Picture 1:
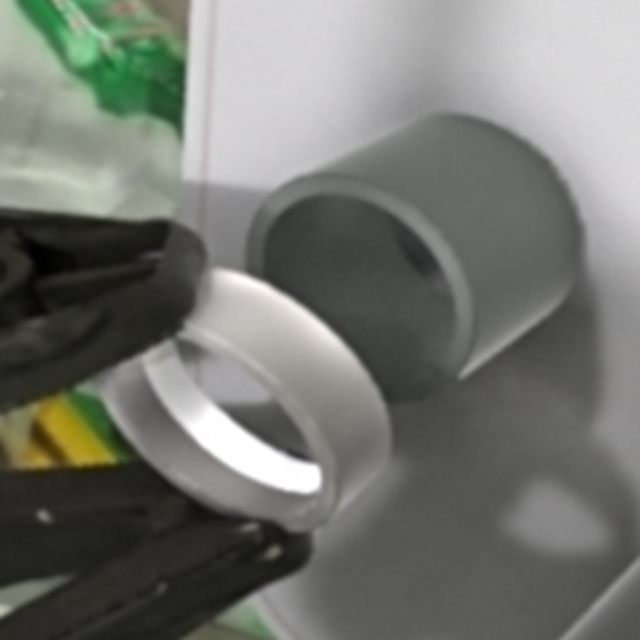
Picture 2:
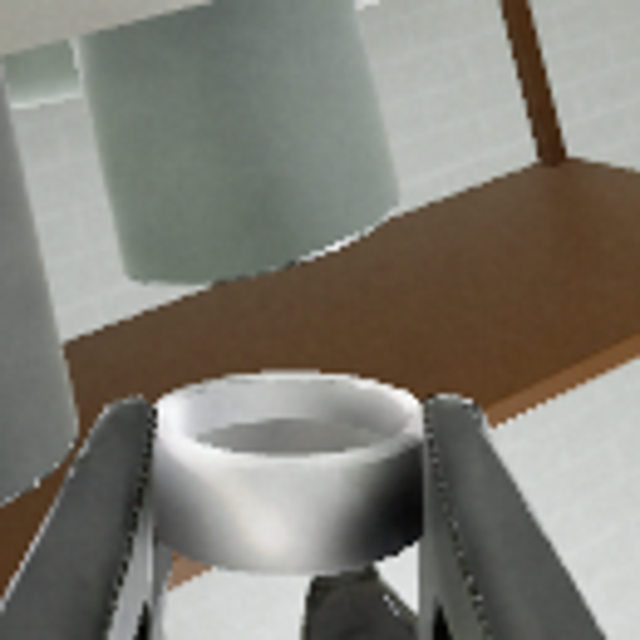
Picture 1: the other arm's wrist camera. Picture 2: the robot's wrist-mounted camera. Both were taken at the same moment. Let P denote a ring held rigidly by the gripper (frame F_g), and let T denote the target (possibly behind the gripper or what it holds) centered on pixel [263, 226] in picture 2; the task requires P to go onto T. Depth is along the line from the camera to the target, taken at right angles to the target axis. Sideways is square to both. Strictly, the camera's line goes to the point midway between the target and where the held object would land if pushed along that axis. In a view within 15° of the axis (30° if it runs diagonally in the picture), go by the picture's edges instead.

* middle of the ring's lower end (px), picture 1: (272, 377)
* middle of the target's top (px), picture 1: (358, 293)
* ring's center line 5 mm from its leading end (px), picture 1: (235, 409)
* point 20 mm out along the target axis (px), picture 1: (229, 372)
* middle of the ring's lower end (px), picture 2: (289, 412)
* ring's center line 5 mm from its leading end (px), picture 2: (288, 472)
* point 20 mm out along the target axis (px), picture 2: (314, 448)
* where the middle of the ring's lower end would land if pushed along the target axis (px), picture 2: (246, 223)
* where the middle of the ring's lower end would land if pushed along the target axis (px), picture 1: (380, 308)

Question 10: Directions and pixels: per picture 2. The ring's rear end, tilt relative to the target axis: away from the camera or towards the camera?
towards

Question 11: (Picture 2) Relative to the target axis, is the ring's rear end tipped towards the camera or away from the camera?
towards

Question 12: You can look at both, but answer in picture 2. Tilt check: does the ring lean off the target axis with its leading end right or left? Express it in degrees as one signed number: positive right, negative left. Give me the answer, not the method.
14

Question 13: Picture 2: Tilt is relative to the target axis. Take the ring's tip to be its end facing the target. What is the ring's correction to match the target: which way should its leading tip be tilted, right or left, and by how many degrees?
Left, 14 degrees

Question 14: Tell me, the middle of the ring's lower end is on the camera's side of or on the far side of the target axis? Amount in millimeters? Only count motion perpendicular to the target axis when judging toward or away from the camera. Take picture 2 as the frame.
far side, 2 mm

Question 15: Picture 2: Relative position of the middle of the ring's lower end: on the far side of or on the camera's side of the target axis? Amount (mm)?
far side, 2 mm

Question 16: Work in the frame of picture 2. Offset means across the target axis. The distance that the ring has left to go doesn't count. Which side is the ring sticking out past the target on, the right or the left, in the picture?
left
